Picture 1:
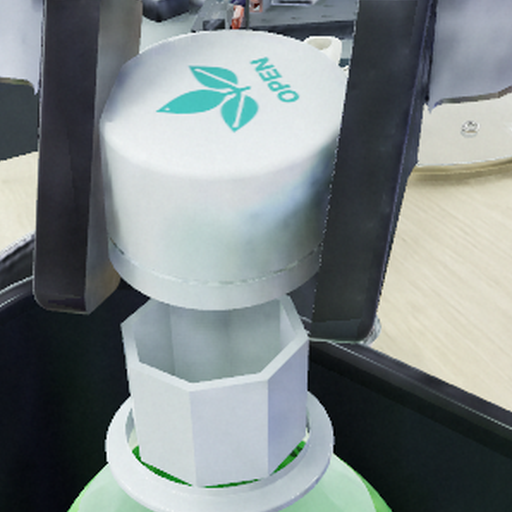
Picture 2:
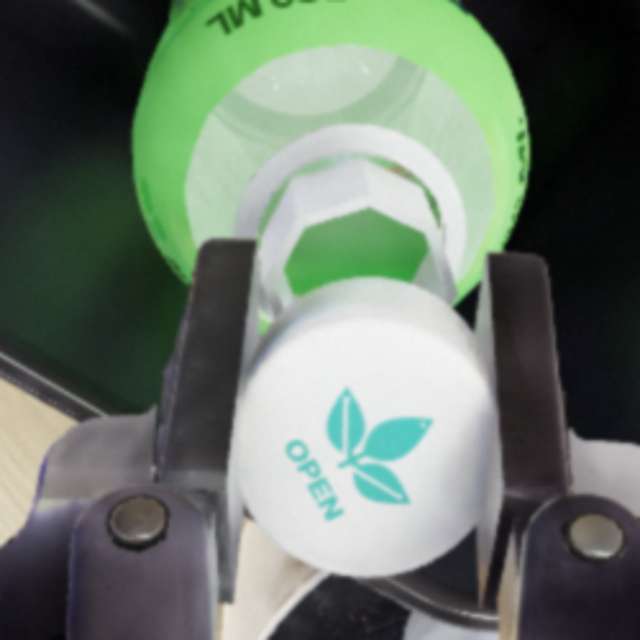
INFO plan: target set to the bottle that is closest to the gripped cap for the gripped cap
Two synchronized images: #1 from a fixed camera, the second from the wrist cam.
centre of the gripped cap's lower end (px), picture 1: [216, 232]
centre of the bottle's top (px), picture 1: [210, 330]
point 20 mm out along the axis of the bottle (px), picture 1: [203, 194]
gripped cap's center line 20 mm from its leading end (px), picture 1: [220, 100]
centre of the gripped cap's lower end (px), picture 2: [368, 395]
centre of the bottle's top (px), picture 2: [361, 288]
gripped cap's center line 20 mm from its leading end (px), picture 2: [368, 450]
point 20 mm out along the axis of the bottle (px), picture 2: [375, 354]
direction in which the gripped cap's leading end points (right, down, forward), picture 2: [-0.07, -0.23, 0.97]
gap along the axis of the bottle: 8.4 mm
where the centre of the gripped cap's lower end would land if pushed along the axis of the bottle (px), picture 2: [362, 366]
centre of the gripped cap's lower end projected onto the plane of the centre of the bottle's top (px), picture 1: [219, 284]
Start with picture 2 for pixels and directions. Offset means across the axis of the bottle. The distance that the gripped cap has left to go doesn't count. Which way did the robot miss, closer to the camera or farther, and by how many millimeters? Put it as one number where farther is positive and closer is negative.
+10.5 mm
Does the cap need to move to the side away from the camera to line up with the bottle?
No
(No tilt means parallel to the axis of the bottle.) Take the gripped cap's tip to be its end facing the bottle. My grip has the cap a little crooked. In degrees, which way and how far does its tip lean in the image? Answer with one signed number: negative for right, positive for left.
-2.9°
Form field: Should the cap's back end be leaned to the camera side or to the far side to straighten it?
The back end should be leaned 9.7° to the far side.
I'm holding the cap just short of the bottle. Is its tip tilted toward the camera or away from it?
Away from the camera.
